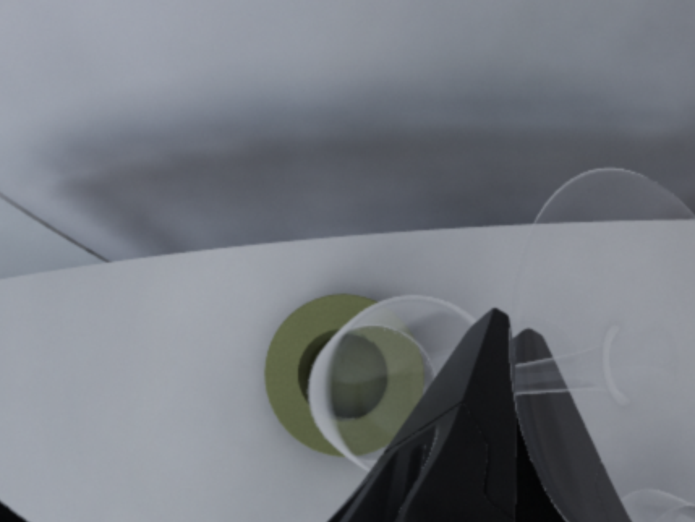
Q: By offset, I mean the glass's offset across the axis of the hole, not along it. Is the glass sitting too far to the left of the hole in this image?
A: No
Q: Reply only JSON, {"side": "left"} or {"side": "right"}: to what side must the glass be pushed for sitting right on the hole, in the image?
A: {"side": "left"}
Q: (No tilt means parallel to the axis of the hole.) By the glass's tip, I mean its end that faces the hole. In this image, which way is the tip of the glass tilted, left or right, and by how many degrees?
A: Left, 21 degrees
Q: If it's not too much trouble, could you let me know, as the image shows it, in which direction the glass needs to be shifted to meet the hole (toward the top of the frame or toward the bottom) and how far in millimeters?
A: Toward the top of the frame, 9.5 mm
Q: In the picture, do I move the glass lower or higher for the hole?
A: Move it higher in the picture.
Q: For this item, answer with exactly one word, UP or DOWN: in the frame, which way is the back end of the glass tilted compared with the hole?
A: UP
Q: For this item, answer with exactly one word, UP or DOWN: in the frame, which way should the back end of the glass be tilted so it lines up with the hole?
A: DOWN
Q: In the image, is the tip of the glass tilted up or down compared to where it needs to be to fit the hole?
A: down
